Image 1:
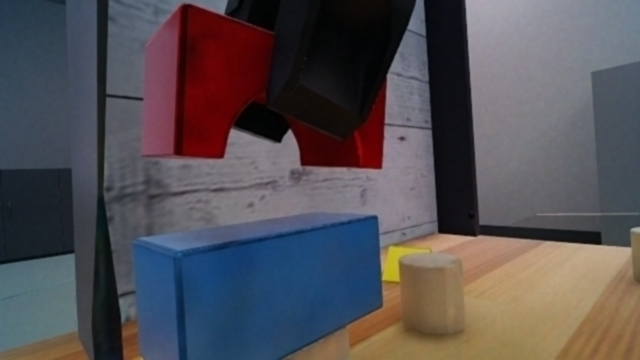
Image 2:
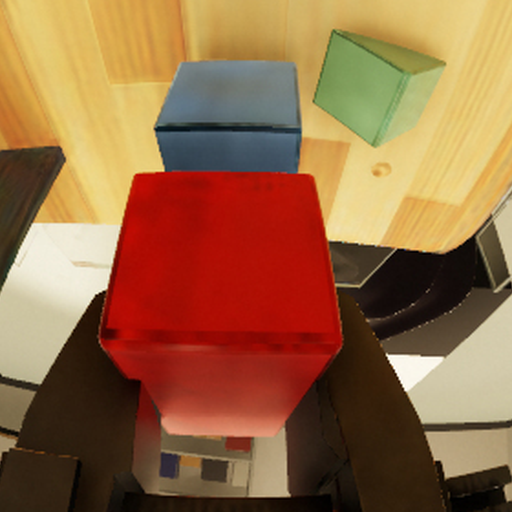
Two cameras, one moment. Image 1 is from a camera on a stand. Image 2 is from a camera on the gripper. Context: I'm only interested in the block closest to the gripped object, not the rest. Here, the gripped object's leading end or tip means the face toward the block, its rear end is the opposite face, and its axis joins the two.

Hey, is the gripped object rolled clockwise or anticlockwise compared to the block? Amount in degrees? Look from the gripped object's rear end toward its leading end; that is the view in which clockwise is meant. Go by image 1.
3.4° clockwise

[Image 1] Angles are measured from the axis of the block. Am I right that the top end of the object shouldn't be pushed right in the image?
Yes

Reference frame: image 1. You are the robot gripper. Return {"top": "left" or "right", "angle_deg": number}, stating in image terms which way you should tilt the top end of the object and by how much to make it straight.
{"top": "left", "angle_deg": 6.0}

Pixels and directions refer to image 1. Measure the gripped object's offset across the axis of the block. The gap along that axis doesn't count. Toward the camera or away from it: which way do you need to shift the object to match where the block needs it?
Toward

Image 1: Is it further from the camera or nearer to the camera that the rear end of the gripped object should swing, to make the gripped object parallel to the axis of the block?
Further

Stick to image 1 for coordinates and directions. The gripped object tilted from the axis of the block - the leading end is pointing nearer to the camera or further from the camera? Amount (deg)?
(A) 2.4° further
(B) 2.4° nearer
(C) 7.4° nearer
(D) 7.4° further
A

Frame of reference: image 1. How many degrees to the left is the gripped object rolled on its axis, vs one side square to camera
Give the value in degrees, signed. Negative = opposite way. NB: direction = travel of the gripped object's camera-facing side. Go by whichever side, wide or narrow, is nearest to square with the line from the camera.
-31.7

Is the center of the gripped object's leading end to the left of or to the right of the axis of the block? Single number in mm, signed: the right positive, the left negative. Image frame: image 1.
2.0
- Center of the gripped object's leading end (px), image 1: (273, 163)
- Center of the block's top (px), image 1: (269, 224)
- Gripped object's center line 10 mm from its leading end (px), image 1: (274, 127)
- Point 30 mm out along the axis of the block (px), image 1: (262, 115)
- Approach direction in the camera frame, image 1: [0.06, 1.00, 0.00]
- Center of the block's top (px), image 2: (233, 224)
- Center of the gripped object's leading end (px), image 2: (224, 277)
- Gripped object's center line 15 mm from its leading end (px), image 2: (223, 340)
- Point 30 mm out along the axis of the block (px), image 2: (219, 338)
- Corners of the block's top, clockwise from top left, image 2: (149, 126), (304, 128), (284, 286), (192, 280)
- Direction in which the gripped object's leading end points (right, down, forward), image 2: [0.04, -0.86, 0.51]
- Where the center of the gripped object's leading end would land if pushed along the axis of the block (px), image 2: (231, 217)
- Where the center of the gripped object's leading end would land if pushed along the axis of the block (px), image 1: (276, 223)
